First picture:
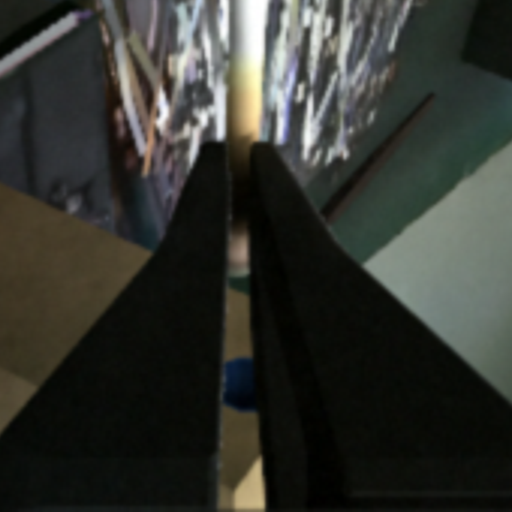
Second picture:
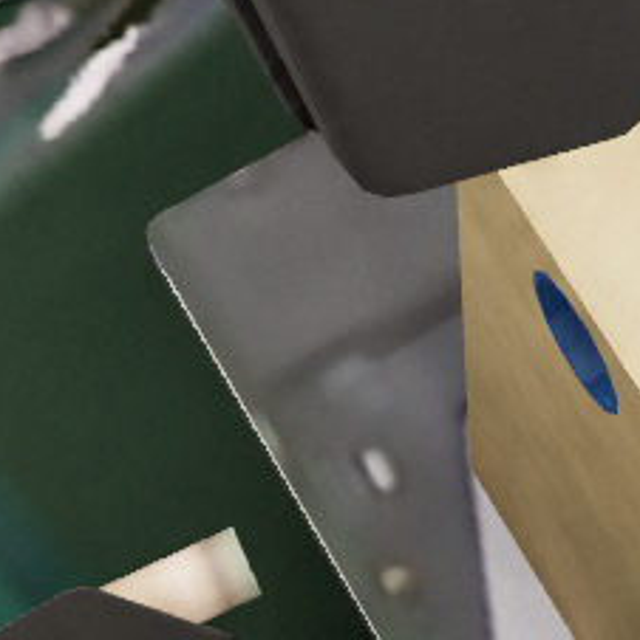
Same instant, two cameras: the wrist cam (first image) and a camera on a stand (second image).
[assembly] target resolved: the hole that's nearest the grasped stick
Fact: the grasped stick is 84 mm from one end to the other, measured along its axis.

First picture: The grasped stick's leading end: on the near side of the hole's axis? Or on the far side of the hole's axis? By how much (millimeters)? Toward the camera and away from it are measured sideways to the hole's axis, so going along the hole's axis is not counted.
0.2 mm to the near side
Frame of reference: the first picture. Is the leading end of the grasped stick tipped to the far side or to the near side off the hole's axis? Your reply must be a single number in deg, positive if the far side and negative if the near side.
-6.0
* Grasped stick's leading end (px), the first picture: (236, 266)
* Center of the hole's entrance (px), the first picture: (247, 384)
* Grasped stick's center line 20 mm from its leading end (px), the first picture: (241, 151)
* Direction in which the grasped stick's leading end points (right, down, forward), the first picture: [-0.02, 0.86, 0.52]
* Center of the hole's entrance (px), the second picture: (575, 342)
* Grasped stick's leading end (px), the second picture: (246, 560)
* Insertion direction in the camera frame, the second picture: [0.86, -0.45, 0.26]
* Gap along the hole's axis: 25.9 mm
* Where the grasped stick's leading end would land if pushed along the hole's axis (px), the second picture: (585, 370)
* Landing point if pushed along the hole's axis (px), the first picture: (231, 384)
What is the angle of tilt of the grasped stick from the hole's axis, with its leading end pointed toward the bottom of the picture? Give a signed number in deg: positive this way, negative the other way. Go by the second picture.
+4.4
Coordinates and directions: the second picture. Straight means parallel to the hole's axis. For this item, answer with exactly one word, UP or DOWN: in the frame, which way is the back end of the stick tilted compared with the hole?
UP
